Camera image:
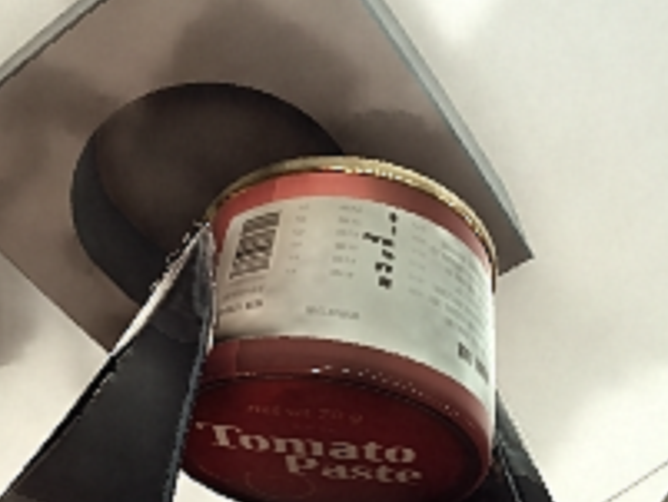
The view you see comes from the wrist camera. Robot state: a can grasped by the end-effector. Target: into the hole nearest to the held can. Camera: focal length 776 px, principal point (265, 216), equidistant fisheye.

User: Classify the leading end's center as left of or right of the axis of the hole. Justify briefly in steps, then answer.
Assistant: Leading end at (345, 268), hole at (213, 217)
Gap along the axis ≈ 9.8 mm
Pushed straight in, it lands at (342, 236)
Its miss has a component of 130.1 px right
Scale that way ≈ 5.3 px/mm
Offset = 130.1 / 5.3 = 24.5 mm
=> right
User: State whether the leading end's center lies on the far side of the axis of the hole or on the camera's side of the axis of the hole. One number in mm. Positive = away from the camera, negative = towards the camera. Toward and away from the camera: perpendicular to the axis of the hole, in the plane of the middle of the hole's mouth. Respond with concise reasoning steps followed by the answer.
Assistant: Leading end at (345, 268), hole at (213, 217)
Gap along the axis ≈ 9.8 mm
Pushed straight in, it lands at (342, 236)
Its miss has a component of 14.6 px away from the camera
Scale that way ≈ 4.39 px/mm
Offset = 14.6 / 4.39 = 3.3 mm
=> 3.3
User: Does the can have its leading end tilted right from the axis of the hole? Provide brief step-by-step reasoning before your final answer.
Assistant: Leading end at (345, 268)
30 mm back along its center line: (324, 412)
If it were straight, that would be at (354, 388)
The difference has a component of 25.5 px left
At about 6.5 px/mm, that's 25.5 / 6.5 = 3.9 mm
Its rear end leans asin(3.9 / 30) = 7° that way, so its leading end points right
=> yes
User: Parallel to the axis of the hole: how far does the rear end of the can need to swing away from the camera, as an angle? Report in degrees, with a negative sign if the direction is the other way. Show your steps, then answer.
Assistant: If it were straight, the can would be seen about 37° from end-on
It's seen about 50° from end-on
Its rear end leans 50 - 37 = 13° away from the camera, so its leading end points towards the camera
=> -13
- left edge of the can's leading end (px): (197, 247)
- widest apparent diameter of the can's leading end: 299 px
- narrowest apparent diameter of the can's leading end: 198 px
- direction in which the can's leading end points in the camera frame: [0.17, -0.71, 0.68]
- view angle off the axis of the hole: 34°
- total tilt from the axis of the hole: 15°
